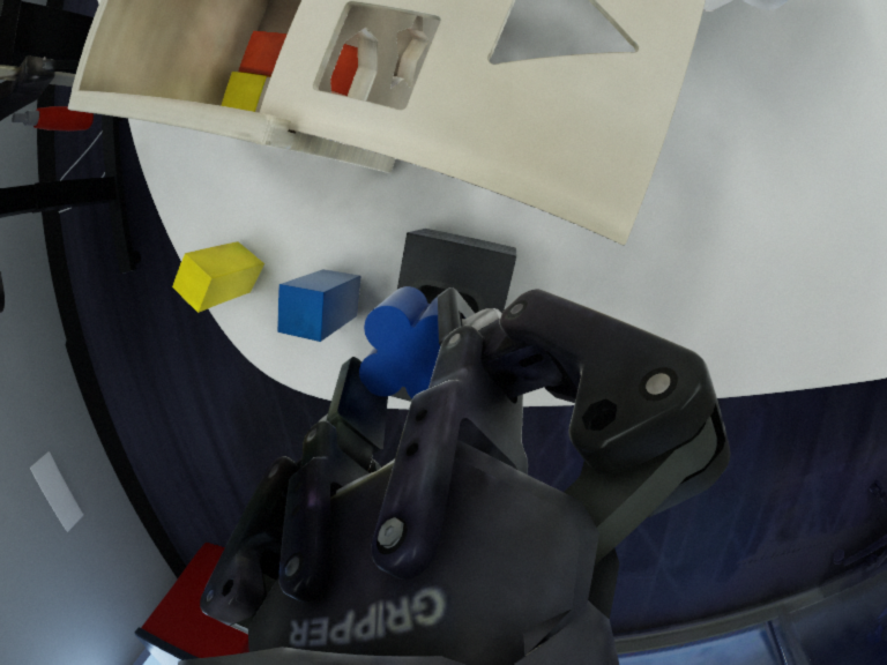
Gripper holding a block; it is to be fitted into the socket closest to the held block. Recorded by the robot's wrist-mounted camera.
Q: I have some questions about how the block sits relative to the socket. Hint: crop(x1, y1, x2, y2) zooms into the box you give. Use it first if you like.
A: crop(360, 230, 560, 430)
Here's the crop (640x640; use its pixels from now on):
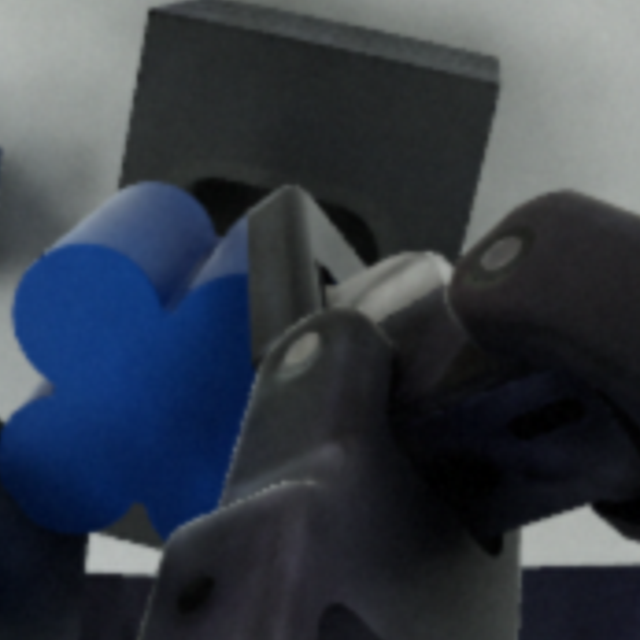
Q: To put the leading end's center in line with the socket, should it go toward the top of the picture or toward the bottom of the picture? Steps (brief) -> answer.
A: Leading end at (206, 317), socket at (258, 296)
Gap along the axis ≈ 36.7 mm
Pushed straight in, it lands at (252, 255)
Its miss has a component of 41.3 px toward the top of the picture
Scale that way ≈ 5.76 px/mm
Offset = 41.3 / 5.76 = 7.2 mm
Final answer: down
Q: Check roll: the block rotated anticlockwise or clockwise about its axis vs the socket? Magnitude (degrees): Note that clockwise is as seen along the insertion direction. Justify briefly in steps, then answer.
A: Across its leading end, its midline runs from (85, 293) to (330, 341)
Matched to the socket, that would run from (85, 290) to (330, 344)
So it's rolled about 1° anticlockwise
Final answer: anticlockwise, 1°
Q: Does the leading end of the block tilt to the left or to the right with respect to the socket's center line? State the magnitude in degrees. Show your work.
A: Leading end at (206, 317)
30 mm back along its center line: (168, 386)
If it were straight, that would be at (155, 388)
The difference has a component of 13.6 px to the right
At about 8.13 px/mm, that's 13.6 / 8.13 = 1.7 mm
Its back end leans asin(1.7 / 30) = 3° that way, so its leading end points to the left
Final answer: left, 3°
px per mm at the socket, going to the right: 5.9
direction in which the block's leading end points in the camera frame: [0.11, -0.28, 0.95]
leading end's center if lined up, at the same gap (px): (215, 365)
